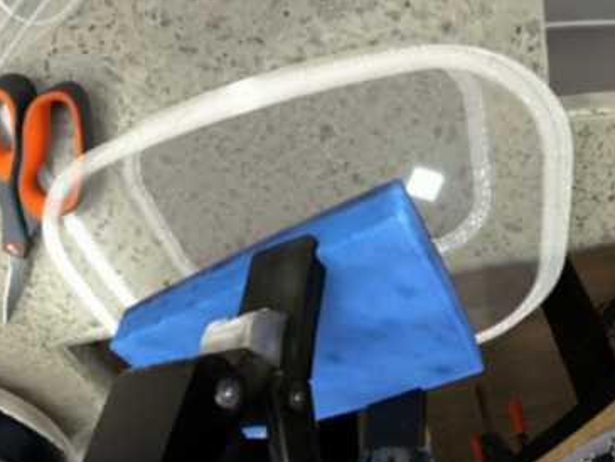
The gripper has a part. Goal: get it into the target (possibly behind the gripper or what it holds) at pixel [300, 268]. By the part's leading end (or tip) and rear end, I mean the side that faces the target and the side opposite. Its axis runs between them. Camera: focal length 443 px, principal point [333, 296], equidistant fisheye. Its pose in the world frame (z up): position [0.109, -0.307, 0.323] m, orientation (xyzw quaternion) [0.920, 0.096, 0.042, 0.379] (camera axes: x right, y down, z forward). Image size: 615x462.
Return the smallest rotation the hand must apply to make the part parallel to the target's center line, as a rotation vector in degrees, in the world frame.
[0, 0, 0]
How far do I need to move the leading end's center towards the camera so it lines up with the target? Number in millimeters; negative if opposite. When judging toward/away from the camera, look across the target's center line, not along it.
14
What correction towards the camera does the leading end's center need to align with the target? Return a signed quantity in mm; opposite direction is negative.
14
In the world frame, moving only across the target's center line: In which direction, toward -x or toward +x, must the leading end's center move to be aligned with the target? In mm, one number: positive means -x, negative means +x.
2
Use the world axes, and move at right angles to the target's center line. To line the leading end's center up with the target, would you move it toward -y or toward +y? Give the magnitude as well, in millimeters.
+y, 14 mm
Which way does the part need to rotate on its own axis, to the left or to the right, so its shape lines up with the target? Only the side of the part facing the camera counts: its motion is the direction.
right
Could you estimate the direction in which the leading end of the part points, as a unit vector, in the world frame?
[0.01, 0.01, -1.00]
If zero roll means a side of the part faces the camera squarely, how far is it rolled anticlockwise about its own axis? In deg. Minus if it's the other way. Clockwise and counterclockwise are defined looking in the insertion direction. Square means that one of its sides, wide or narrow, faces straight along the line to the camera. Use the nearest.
35
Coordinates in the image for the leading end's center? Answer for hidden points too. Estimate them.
[297, 318]
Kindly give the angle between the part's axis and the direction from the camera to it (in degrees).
48°
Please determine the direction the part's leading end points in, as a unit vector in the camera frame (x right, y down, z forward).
[0.00, -0.71, 0.70]
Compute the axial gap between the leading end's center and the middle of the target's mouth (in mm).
12 mm
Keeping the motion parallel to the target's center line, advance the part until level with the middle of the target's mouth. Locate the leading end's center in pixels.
[298, 295]
